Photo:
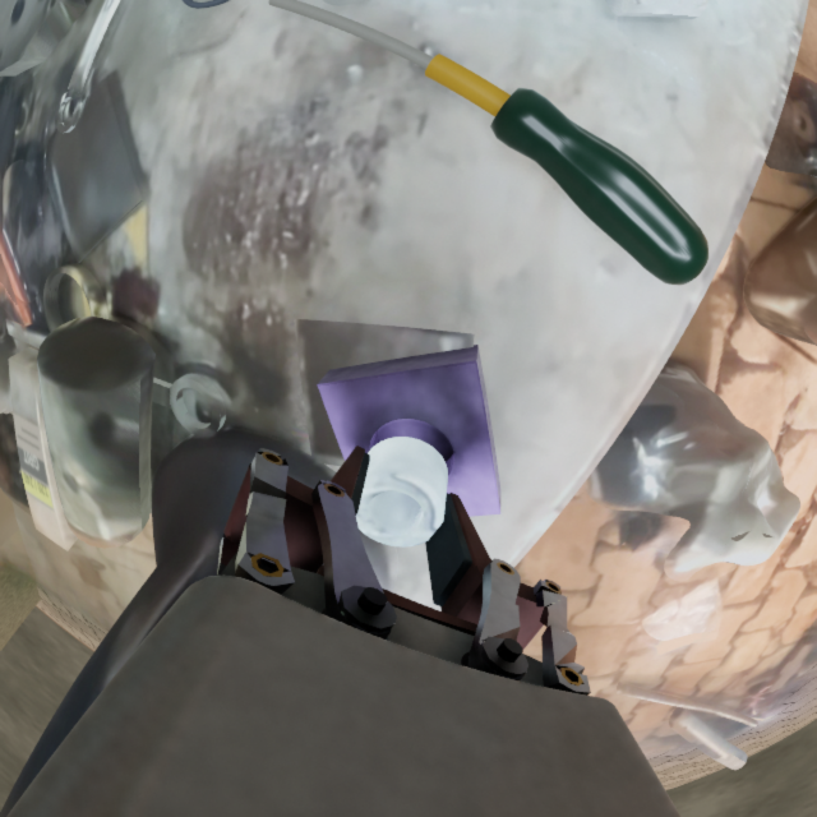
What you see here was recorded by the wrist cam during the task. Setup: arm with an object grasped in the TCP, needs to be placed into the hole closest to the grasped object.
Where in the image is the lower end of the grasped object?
(405, 473)
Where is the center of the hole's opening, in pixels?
(411, 456)
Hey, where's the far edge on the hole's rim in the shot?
(401, 487)
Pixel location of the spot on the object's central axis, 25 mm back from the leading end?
(396, 509)
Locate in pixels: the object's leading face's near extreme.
(416, 438)
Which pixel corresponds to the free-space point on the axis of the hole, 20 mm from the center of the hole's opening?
(403, 482)
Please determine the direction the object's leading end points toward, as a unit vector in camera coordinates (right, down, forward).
[0.14, -0.45, 0.88]
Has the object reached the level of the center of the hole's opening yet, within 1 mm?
no
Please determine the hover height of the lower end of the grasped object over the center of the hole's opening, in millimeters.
13 mm
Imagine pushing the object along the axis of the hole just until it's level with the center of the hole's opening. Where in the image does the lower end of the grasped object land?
(410, 456)
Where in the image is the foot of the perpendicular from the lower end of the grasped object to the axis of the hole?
(406, 472)
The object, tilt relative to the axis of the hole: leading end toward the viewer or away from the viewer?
away
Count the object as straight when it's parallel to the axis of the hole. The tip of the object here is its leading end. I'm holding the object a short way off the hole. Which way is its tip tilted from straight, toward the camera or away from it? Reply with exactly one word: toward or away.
away
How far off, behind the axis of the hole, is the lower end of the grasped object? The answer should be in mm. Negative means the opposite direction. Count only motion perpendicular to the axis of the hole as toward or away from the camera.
1
